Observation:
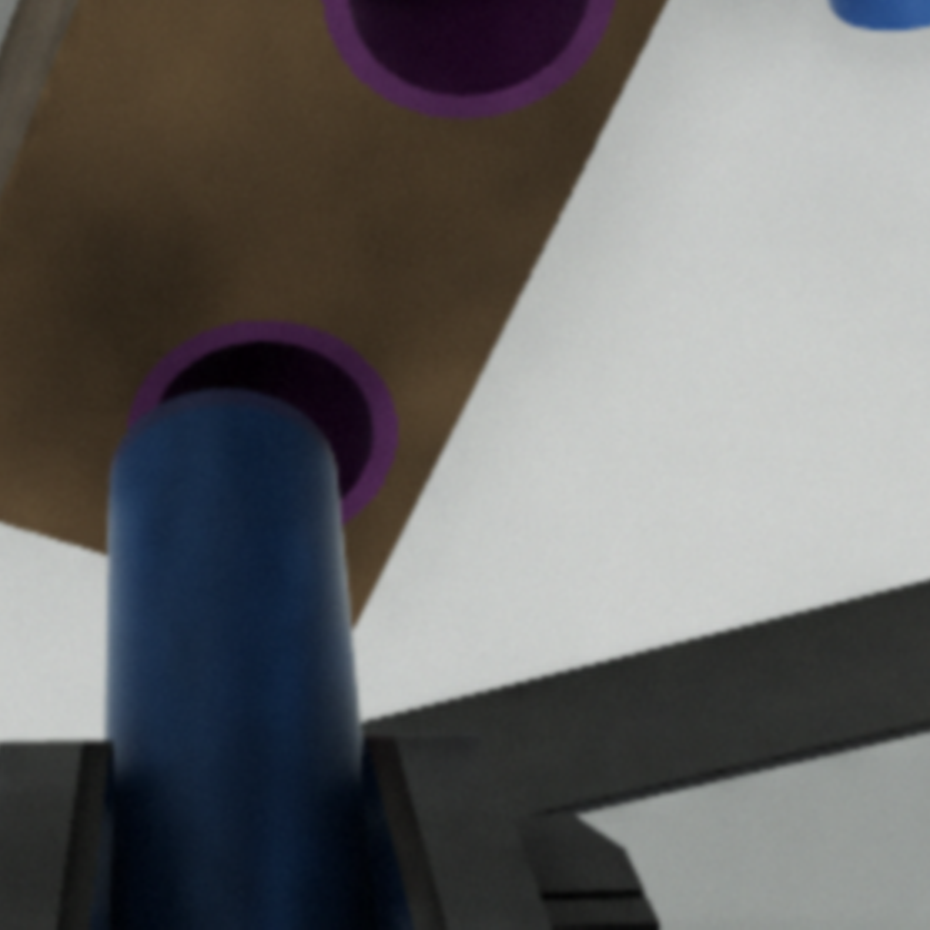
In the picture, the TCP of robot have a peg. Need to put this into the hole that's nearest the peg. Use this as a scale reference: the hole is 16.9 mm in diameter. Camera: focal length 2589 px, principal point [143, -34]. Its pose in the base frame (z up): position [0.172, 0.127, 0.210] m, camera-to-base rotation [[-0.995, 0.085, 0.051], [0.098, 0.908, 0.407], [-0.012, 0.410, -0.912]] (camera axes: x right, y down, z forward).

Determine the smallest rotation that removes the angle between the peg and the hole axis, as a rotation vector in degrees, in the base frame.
[4, 0, 0]
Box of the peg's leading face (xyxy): [109, 383, 336, 561]
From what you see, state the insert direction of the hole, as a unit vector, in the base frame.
[0.00, 0.00, -1.00]
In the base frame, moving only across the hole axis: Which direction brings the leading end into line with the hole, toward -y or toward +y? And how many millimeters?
+y, 5.1 mm
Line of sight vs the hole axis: 35°
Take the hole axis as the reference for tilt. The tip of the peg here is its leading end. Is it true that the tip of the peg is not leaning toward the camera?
No
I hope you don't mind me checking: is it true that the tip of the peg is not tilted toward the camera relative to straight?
No
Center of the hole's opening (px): [261, 436]
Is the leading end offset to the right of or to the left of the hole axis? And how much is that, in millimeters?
Left, 3.0 mm
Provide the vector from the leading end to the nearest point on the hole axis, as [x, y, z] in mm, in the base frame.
[-2.7, 5.1, 0.0]
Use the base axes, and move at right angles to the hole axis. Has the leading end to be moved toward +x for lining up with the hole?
No
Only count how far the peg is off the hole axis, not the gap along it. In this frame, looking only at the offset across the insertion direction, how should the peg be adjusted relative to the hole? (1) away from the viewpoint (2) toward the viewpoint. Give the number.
1
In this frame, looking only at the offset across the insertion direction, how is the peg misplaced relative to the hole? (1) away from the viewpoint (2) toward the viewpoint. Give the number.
2
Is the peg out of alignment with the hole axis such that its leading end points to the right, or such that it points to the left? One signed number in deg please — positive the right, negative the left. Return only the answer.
-1
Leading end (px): [222, 474]
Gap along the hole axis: 11.7 mm
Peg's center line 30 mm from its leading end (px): [236, 795]
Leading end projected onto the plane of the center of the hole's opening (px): [220, 382]
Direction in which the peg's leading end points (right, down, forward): [0.00, -0.47, 0.88]
